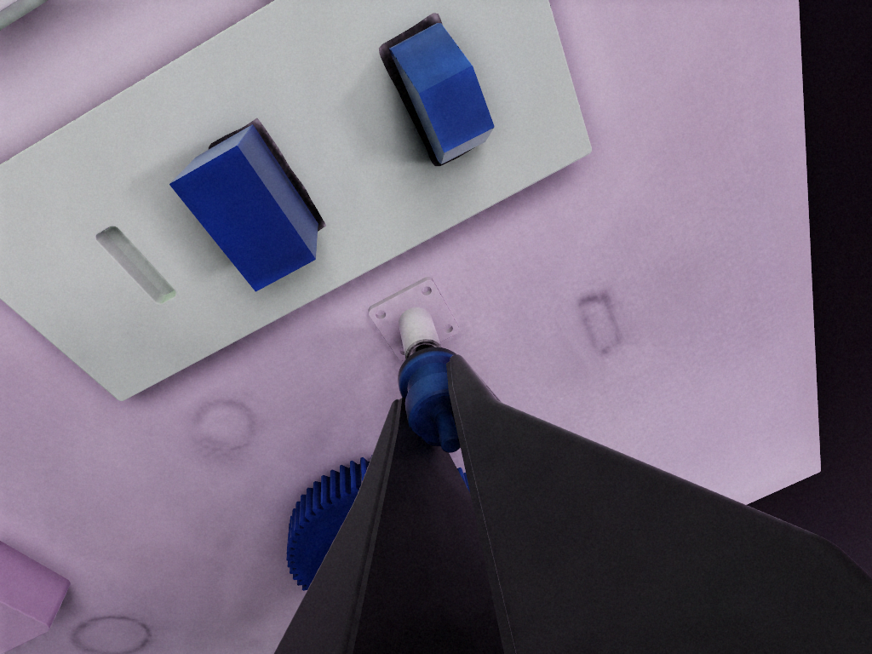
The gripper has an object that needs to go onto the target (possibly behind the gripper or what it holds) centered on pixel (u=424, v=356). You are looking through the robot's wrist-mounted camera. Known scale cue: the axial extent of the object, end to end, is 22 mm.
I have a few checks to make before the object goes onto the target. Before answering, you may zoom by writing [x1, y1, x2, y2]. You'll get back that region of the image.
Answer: [360, 310, 540, 490]
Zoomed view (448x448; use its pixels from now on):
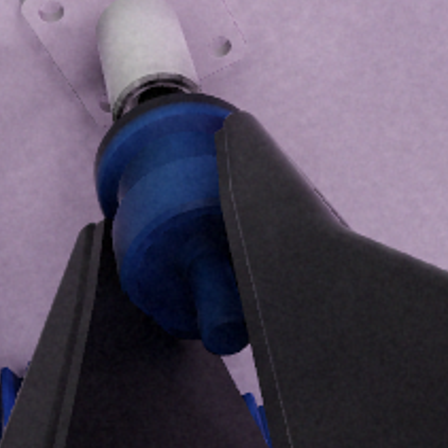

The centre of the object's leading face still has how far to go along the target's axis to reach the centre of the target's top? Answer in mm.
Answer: 7.0 mm

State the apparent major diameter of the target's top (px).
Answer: 96 px

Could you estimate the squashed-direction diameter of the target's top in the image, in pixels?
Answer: 78 px

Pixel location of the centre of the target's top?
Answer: (160, 115)

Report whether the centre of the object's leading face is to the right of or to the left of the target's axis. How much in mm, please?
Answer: Right, 0.4 mm

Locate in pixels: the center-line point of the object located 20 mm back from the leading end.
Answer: (223, 319)

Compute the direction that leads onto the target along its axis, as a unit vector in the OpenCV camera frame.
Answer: [-0.17, -0.51, 0.84]

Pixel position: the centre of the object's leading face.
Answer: (178, 163)

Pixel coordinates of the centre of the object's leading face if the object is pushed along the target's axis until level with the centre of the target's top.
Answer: (165, 116)

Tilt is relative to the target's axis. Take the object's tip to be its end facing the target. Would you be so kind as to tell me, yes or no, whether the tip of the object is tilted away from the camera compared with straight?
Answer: Yes

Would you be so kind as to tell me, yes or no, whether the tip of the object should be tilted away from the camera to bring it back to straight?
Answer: No

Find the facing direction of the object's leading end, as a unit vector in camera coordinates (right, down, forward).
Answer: [-0.16, -0.47, 0.87]

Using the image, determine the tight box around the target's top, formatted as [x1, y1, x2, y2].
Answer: [112, 75, 207, 154]
